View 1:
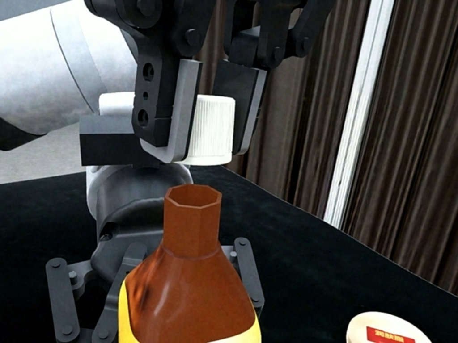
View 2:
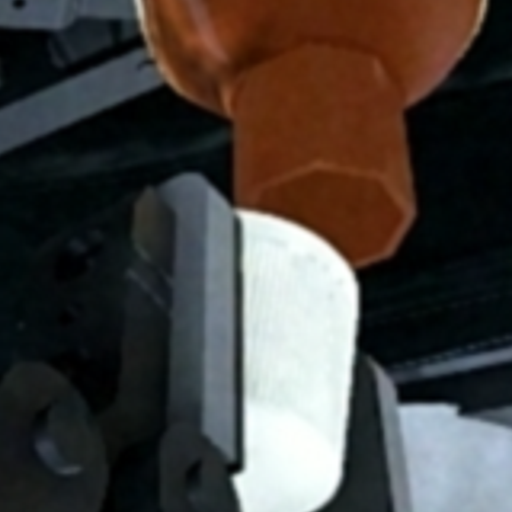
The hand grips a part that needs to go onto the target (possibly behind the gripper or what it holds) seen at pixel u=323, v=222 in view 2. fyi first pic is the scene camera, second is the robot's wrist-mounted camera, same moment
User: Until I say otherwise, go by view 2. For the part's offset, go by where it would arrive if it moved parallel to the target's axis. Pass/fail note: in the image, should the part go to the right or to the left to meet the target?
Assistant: To the right

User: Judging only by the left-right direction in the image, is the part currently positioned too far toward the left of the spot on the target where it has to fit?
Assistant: Yes

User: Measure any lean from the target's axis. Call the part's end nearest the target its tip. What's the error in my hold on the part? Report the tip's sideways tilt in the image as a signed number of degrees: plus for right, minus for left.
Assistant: 8°

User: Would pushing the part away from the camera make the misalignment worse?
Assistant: No

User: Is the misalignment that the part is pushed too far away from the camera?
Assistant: No
